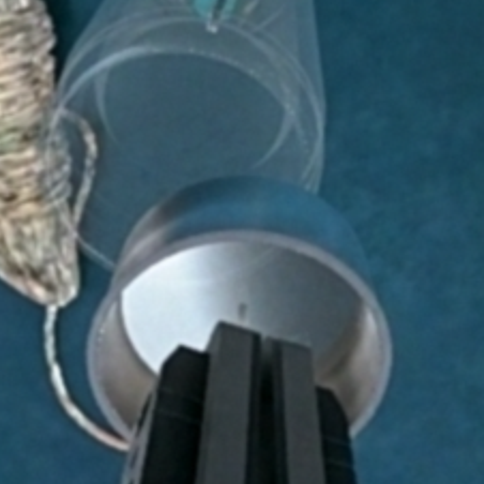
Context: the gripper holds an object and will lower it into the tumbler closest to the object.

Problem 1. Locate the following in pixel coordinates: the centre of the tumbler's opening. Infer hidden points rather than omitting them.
[179, 171]
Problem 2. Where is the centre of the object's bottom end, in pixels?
[243, 287]
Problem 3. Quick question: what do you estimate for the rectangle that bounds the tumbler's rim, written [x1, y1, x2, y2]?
[52, 55, 303, 276]
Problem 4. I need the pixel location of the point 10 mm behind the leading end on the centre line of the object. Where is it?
[242, 320]
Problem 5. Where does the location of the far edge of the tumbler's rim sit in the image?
[166, 277]
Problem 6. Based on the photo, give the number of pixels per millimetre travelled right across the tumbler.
4.6
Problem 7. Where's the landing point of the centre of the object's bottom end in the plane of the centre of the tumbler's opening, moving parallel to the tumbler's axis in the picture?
[249, 203]
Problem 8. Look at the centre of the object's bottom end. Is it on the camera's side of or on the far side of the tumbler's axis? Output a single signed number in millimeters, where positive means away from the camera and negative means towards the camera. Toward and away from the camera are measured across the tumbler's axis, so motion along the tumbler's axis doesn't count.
5.9
